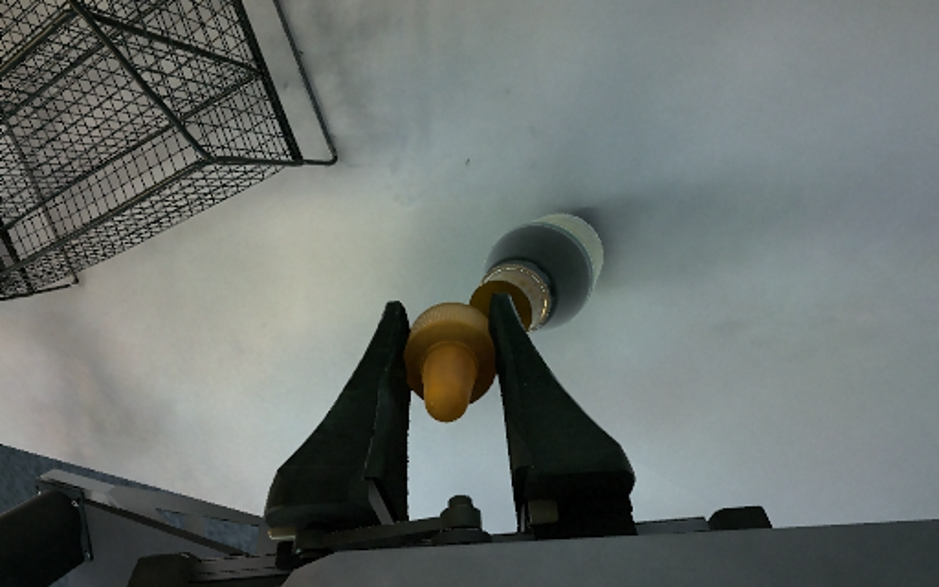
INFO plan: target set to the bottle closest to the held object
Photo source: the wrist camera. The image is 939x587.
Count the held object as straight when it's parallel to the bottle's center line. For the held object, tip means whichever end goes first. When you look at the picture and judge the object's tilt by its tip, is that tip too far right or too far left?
The tip is too far left.
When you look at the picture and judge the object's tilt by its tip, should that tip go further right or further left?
The tip should go further right.
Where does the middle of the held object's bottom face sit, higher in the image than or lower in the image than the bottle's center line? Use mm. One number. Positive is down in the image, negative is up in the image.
6.9
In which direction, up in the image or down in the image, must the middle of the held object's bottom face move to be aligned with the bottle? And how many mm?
up, 6.9 mm
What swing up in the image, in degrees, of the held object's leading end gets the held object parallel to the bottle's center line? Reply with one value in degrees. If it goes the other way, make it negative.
-2
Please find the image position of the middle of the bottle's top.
(499, 312)
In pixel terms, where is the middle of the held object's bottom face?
(452, 343)
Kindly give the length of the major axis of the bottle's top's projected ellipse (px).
67 px
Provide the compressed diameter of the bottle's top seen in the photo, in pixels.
61 px
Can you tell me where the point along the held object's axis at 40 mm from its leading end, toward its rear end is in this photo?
(446, 398)
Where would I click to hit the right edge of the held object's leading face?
(496, 343)
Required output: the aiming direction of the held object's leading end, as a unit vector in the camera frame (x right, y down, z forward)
[0.00, -0.26, 0.97]
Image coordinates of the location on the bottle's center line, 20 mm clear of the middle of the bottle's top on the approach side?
(483, 328)
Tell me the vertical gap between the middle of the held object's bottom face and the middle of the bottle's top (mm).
20.1 mm
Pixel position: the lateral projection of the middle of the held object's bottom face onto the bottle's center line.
(483, 328)
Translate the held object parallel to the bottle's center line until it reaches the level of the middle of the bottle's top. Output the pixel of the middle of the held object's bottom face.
(471, 327)
